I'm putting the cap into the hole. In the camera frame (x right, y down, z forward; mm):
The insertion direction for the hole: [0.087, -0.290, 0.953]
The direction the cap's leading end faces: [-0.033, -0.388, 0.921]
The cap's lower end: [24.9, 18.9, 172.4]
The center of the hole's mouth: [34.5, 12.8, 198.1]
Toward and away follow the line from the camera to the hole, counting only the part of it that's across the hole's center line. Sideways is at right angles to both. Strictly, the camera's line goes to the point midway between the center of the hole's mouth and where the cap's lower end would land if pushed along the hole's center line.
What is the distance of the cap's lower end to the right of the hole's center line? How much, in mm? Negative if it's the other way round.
-6.8

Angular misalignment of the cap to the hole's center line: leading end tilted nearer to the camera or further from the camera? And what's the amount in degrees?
nearer, 7.2 deg

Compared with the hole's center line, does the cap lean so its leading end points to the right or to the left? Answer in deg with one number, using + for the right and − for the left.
-5.4

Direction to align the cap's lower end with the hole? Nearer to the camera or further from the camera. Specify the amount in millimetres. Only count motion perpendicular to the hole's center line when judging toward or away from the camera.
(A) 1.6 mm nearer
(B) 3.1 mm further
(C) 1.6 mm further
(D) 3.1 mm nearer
B
